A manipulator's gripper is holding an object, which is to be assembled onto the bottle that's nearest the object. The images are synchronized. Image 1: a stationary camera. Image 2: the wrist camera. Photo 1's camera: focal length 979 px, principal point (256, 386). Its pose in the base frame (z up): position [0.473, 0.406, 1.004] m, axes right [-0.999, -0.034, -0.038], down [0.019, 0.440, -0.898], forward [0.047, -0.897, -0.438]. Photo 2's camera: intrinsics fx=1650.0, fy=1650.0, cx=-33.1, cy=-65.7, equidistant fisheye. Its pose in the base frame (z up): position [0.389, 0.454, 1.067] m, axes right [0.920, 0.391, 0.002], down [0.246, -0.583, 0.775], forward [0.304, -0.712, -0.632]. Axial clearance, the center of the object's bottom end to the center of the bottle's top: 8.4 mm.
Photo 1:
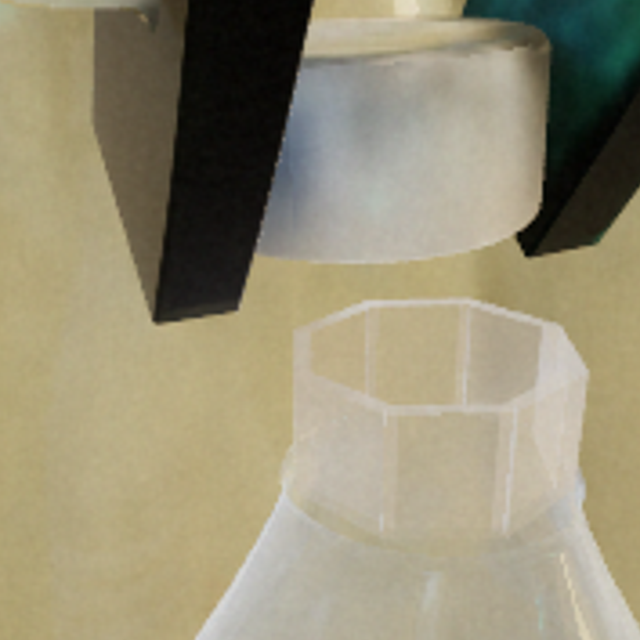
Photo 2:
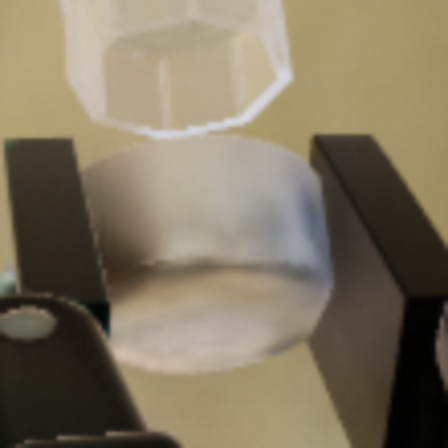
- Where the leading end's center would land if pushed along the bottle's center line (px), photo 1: (359, 309)
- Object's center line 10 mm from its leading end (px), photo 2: (197, 285)
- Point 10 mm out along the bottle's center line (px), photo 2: (187, 163)
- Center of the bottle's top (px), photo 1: (432, 349)
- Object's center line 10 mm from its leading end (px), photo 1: (359, 87)
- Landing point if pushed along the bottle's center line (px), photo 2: (182, 131)
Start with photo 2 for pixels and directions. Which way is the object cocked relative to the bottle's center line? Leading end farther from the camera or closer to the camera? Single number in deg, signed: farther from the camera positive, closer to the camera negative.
-1
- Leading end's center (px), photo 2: (189, 199)
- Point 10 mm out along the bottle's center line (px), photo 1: (438, 223)
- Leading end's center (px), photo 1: (360, 213)
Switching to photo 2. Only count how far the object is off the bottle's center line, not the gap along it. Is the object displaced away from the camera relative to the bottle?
Yes
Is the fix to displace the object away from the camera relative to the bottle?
No
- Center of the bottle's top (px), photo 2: (180, 79)
